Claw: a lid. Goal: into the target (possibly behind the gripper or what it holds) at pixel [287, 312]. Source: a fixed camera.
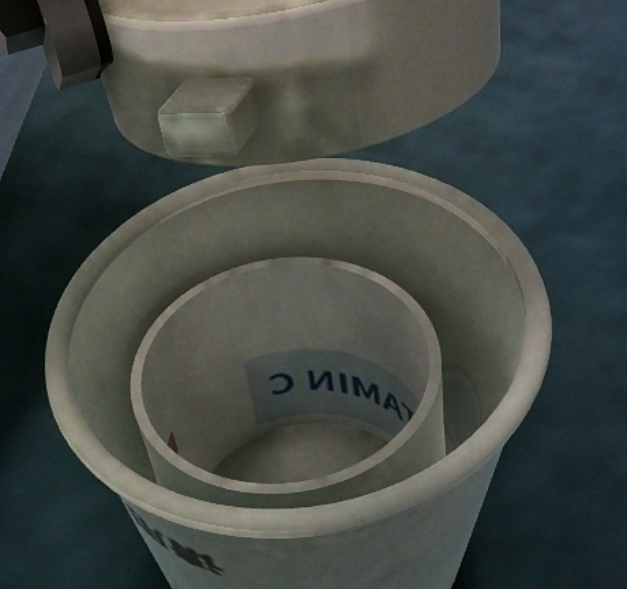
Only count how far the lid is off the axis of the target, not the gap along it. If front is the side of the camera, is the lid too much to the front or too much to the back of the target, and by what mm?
Too much to the back, 16.6 mm.
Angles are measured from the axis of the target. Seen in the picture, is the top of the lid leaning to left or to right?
left
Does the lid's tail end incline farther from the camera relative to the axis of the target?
yes
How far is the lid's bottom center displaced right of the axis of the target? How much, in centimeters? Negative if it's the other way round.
+0.68
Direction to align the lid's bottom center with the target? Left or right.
left
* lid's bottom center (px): [301, 75]
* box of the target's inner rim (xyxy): [62, 166, 526, 505]
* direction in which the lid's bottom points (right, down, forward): [0.20, 0.82, 0.53]
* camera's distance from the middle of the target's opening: 16.2 cm
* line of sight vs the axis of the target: 44.5°
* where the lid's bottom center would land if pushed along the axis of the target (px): [321, 230]
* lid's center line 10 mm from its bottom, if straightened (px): [293, 11]
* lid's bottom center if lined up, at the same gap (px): [261, 156]
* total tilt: 11.7°
